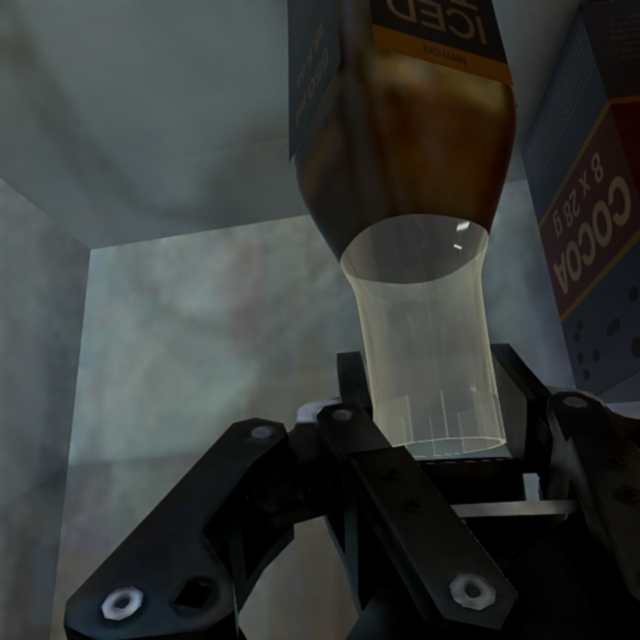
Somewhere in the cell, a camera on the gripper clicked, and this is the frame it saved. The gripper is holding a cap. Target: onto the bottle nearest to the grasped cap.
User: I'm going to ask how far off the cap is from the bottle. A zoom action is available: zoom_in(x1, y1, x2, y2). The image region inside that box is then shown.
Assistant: zoom_in(360, 390, 580, 610)
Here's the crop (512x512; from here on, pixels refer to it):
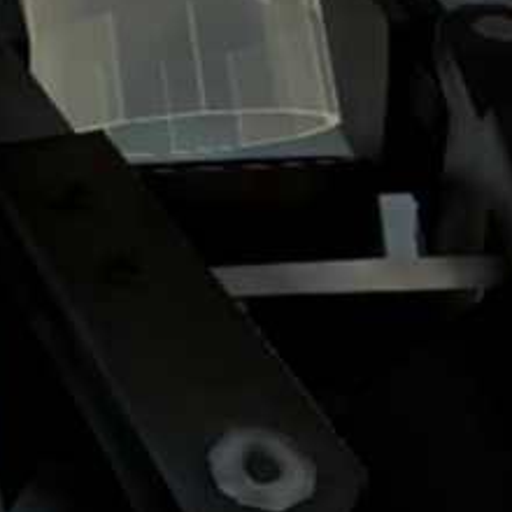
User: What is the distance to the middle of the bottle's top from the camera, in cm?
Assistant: 15.8 cm
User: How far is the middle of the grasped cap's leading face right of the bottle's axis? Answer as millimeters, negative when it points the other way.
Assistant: -0.4
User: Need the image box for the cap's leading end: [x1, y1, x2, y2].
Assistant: [13, 154, 372, 174]
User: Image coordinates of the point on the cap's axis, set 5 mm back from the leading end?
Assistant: (191, 208)
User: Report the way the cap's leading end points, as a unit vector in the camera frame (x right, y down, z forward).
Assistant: [-0.05, -0.97, 0.23]
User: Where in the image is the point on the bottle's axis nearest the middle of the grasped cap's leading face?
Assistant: (191, 165)
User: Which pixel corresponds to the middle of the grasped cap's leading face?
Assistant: (187, 163)
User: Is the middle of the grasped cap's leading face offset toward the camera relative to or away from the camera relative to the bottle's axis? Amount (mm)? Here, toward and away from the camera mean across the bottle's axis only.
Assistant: Can't tell exactly from this view: probably between 7.0 mm toward and 3.0 mm away. I'd look again from closer, or from another side.
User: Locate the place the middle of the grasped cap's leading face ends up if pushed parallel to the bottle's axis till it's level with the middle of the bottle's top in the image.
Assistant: (183, 133)
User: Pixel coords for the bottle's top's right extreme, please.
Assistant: (342, 122)
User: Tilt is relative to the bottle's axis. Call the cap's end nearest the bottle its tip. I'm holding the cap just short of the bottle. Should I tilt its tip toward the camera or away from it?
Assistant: Away from the camera.
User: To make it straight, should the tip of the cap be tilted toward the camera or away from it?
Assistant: The tip should be tilted 7.5° away from the camera.
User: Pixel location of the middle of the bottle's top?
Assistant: (187, 135)
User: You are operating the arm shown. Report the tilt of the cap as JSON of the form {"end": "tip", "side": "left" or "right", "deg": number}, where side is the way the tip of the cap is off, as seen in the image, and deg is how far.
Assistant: {"end": "tip", "side": "right", "deg": 2.2}
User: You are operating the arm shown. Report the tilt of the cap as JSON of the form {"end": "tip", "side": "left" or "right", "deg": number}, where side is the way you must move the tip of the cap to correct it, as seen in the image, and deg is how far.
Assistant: {"end": "tip", "side": "left", "deg": 2.2}
